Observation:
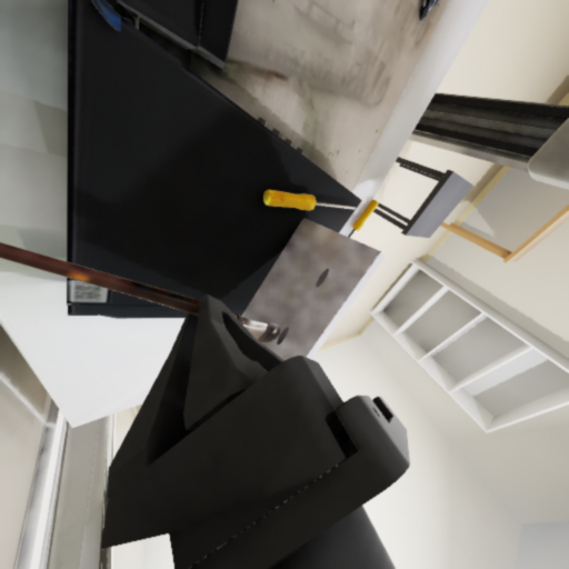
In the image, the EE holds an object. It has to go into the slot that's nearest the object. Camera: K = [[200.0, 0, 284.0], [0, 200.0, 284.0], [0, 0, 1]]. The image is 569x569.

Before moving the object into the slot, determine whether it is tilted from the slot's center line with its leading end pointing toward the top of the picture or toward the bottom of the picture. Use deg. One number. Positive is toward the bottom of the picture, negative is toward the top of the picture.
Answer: 6.3

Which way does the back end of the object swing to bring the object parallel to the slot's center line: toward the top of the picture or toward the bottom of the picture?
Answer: down

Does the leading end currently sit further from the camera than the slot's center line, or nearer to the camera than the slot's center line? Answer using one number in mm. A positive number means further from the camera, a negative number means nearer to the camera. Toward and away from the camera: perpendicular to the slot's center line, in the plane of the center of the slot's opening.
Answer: -1.9

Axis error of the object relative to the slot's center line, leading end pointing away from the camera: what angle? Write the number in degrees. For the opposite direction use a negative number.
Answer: 10.0

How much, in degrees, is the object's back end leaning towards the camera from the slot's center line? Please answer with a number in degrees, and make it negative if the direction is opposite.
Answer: 10.0
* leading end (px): (277, 336)
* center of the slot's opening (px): (282, 335)
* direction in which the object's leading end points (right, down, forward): [0.43, 0.37, 0.82]
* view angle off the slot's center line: 36.9°
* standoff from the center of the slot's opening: 10.8 mm
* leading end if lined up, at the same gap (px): (276, 335)
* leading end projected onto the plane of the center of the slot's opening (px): (284, 336)
